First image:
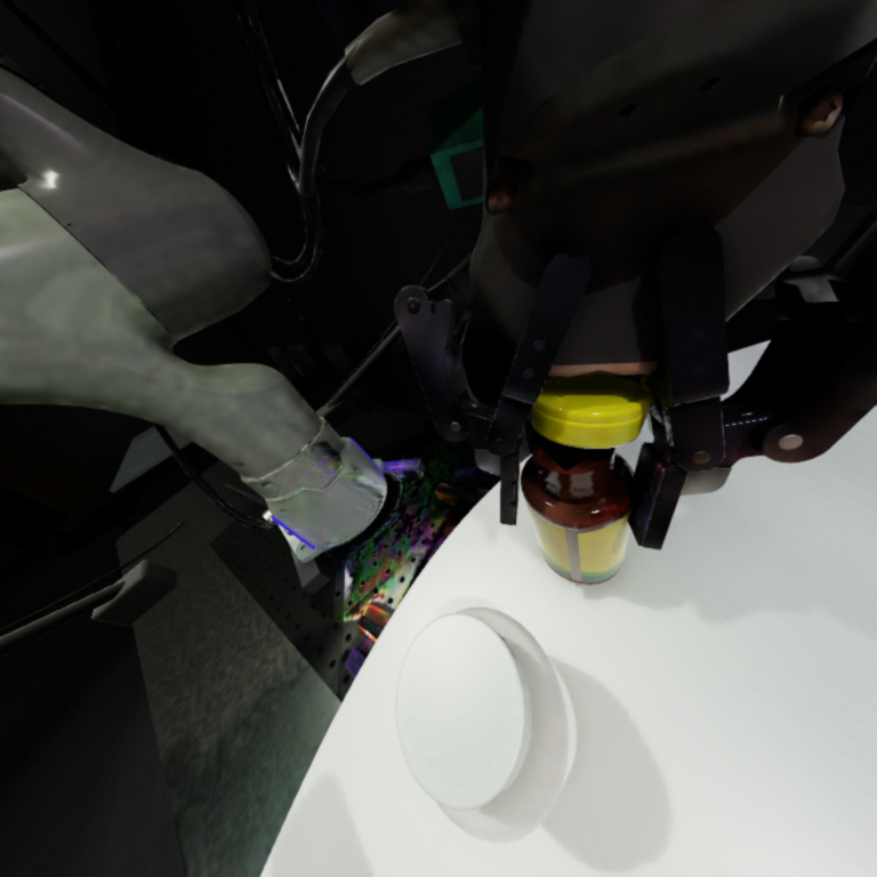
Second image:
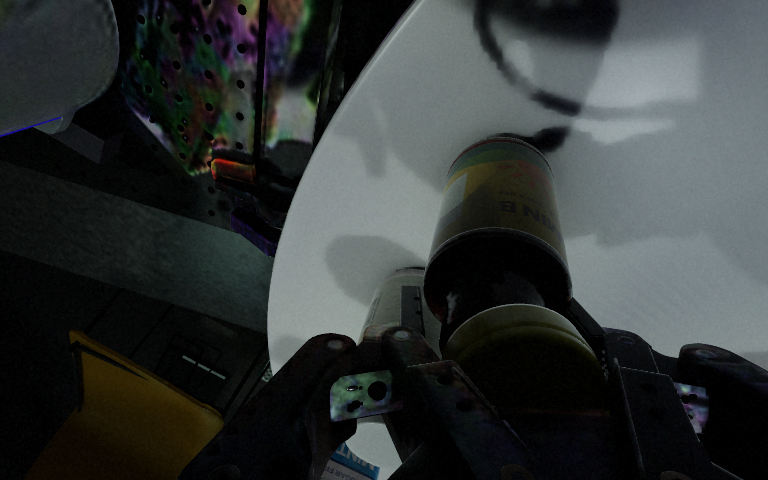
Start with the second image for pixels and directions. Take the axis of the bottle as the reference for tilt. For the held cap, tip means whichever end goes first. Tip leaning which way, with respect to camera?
Away from the camera.
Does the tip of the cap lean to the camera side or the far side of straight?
It leans to the far side, by 12°.
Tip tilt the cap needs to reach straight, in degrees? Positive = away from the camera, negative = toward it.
-12°
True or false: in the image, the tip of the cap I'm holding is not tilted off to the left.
False
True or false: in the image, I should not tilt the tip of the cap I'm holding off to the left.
True
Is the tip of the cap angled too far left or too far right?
Too far left
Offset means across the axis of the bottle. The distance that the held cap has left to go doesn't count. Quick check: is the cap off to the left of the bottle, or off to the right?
It's off to the right.
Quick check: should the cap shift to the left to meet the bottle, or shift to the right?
It should shift to the left.
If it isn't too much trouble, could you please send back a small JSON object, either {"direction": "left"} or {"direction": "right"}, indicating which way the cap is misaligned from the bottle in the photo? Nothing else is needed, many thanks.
{"direction": "right"}
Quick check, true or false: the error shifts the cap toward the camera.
True
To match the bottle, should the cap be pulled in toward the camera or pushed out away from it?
Pushed out
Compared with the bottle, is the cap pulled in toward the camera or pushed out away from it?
Pulled in
